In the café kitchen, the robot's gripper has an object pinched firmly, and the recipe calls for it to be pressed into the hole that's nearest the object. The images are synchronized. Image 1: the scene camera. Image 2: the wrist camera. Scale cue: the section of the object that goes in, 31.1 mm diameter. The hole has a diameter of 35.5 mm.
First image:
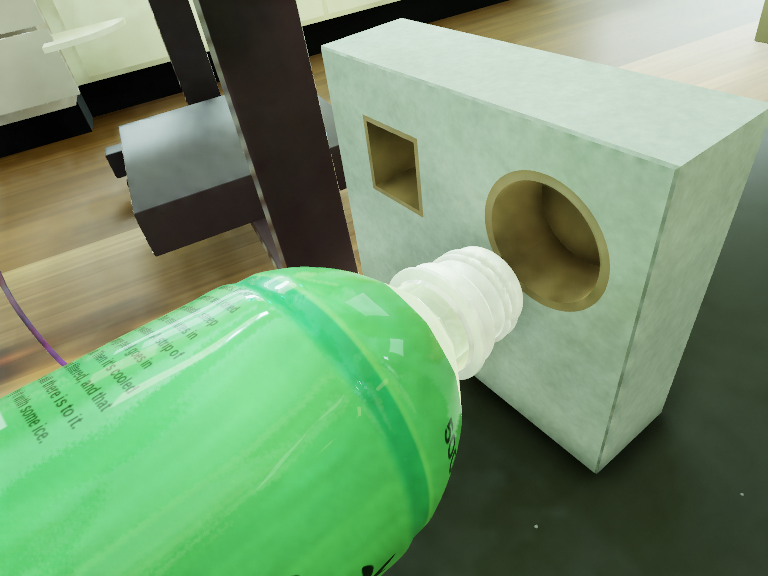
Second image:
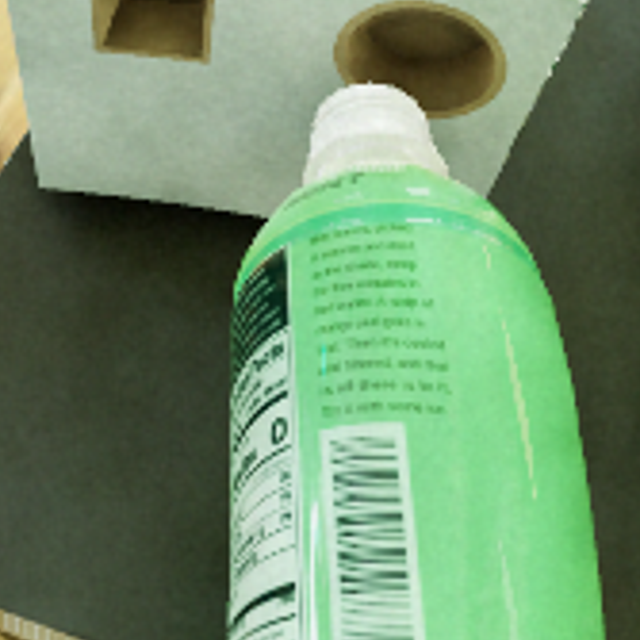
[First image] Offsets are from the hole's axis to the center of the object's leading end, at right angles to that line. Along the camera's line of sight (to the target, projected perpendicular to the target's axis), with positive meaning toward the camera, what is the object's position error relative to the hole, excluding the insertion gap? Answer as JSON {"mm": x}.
{"mm": -15.7}

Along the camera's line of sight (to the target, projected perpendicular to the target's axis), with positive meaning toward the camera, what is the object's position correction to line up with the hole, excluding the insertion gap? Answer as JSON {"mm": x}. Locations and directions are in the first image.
{"mm": 15.7}

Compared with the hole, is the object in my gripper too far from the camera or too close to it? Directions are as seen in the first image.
It's too far from the camera.

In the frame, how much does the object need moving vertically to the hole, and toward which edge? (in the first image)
1.5 mm, toward the top edge

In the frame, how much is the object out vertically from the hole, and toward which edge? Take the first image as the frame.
1.5 mm, toward the bottom edge

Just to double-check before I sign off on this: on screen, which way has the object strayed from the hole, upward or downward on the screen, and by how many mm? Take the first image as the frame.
Downward, 1.5 mm

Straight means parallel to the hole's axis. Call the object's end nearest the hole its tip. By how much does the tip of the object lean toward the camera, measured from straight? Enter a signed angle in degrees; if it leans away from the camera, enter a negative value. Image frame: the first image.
-10°

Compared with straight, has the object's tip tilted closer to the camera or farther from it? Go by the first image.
Farther from the camera.
